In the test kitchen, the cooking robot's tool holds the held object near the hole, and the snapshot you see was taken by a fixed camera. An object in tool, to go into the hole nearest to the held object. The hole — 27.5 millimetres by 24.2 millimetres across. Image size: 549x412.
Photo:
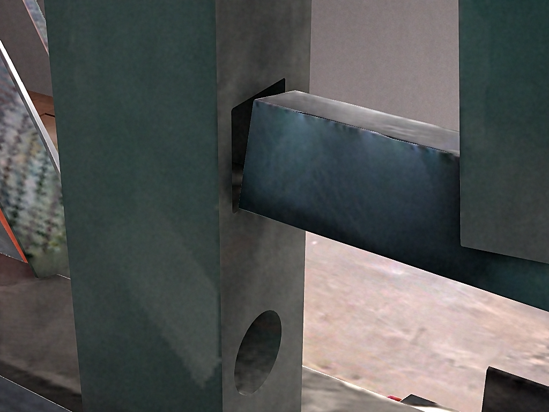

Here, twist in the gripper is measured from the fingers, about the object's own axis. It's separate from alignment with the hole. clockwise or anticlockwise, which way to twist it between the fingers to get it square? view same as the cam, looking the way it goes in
anticlockwise
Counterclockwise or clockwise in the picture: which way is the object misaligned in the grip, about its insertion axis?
clockwise
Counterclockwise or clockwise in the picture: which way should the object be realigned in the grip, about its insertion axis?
counterclockwise
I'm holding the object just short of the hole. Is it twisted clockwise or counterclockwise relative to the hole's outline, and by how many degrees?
Clockwise, 13 degrees.
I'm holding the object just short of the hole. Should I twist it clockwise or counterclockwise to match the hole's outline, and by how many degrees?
Counterclockwise, 13 degrees.
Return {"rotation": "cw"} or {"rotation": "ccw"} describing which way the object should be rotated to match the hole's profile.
{"rotation": "ccw"}
